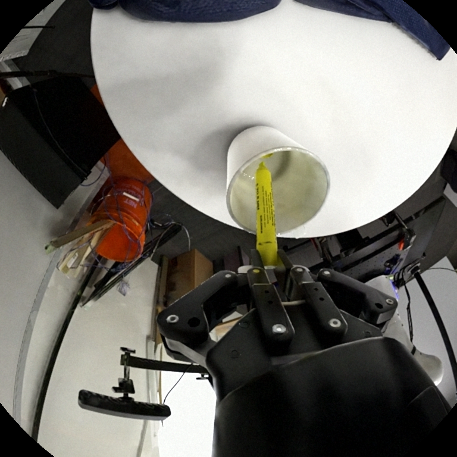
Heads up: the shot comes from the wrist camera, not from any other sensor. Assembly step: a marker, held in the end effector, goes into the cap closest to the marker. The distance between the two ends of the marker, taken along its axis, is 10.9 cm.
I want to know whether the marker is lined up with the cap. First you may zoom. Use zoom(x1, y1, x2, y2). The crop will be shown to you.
zoom(210, 120, 310, 220)
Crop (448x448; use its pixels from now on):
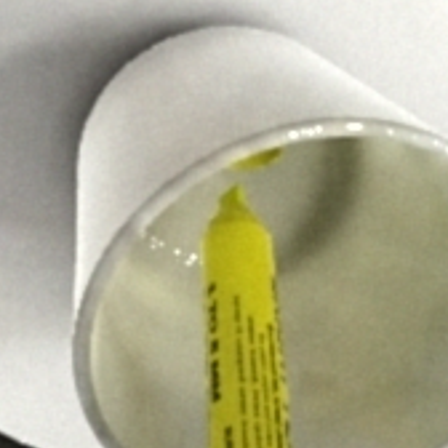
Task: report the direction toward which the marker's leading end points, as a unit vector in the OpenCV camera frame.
[0.02, -0.95, 0.32]
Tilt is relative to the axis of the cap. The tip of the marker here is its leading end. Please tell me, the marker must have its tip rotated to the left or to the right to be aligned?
To the left.
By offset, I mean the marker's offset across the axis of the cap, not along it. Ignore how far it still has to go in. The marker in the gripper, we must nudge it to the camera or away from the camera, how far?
To the camera, 4 mm.
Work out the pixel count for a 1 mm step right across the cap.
4.3
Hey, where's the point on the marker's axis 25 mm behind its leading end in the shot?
(240, 274)
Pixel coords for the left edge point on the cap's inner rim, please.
(219, 160)
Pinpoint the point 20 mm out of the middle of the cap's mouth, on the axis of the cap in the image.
(264, 233)
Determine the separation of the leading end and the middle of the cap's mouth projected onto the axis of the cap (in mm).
5
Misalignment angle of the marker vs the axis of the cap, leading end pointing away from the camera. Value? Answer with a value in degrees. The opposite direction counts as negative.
14
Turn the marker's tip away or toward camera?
toward
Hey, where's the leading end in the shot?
(233, 185)
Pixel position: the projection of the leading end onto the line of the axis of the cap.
(254, 175)
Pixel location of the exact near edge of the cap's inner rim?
(248, 141)
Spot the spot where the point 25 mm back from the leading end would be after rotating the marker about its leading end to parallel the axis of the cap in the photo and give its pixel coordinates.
(249, 285)
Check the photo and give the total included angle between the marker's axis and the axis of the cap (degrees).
15
